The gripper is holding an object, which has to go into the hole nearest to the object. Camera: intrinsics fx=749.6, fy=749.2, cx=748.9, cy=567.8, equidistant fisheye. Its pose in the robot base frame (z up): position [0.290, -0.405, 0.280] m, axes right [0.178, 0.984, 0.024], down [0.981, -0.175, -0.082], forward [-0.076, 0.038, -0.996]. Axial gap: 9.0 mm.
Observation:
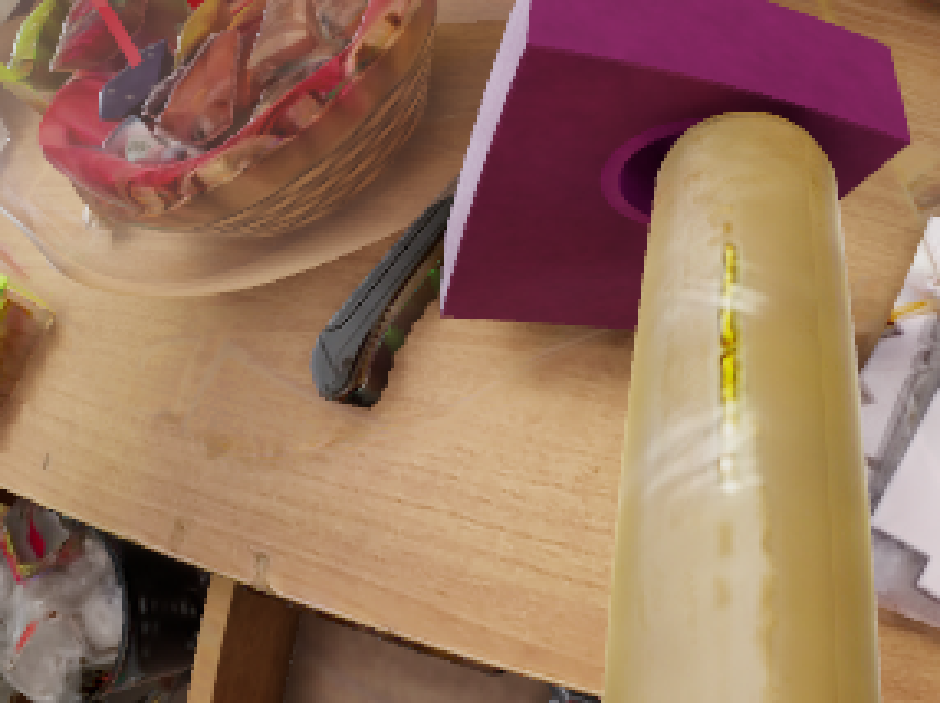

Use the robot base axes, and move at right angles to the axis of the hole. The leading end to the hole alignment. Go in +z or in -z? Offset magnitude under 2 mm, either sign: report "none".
-z

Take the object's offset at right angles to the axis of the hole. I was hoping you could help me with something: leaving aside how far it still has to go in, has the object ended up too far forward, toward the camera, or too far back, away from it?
forward

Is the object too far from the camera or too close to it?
Too close to the camera, by 12.3 mm.

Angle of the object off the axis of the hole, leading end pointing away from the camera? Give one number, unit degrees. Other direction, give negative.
19

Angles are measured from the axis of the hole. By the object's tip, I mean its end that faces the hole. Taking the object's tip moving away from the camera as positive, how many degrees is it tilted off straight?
19°

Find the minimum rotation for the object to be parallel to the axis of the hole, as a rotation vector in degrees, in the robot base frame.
[2, 19, 5]

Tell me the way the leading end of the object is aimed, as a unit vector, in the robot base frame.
[-0.93, 0.18, -0.32]

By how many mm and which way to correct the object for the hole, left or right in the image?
10.6 mm left

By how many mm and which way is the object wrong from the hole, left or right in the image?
10.6 mm right

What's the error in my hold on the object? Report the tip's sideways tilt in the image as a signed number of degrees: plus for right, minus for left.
4°

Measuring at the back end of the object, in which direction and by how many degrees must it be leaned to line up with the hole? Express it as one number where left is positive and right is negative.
-4°
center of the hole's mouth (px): (704, 180)
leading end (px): (746, 178)
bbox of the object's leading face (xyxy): [663, 111, 828, 238]
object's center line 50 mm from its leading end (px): (744, 325)
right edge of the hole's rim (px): (790, 174)
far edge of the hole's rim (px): (710, 222)
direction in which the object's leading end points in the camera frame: [0.00, -0.92, 0.40]
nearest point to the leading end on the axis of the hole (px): (706, 208)
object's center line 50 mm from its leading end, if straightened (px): (764, 364)
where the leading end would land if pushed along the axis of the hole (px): (743, 150)
